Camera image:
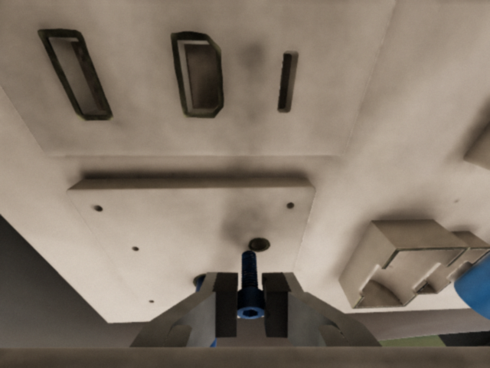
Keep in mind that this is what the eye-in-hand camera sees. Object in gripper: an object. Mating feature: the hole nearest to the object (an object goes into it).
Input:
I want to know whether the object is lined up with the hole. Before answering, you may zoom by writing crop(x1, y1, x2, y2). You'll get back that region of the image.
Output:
crop(180, 200, 290, 310)
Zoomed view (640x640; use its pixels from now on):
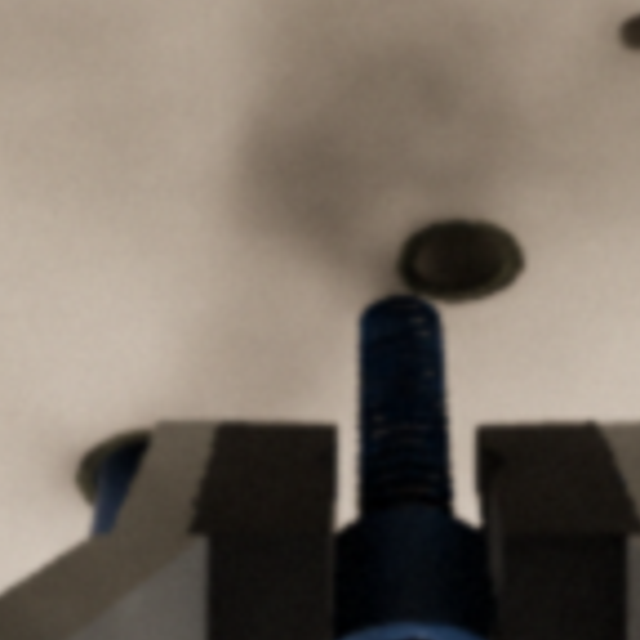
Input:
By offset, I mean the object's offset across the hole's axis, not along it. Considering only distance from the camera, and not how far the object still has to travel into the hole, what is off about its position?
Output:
It is too far from the camera
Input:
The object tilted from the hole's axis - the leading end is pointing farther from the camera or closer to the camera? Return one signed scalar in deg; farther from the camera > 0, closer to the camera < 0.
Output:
-1
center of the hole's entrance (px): (459, 263)
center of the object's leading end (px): (400, 321)
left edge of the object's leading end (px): (357, 323)
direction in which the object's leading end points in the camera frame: [-0.01, -0.56, 0.83]
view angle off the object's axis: 56°
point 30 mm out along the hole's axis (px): (504, 608)
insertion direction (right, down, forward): [-0.04, -0.54, 0.84]
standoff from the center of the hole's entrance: 3.2 mm
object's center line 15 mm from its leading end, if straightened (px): (410, 478)
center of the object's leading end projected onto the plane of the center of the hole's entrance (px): (398, 292)
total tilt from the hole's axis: 2°
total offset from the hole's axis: 7.3 mm
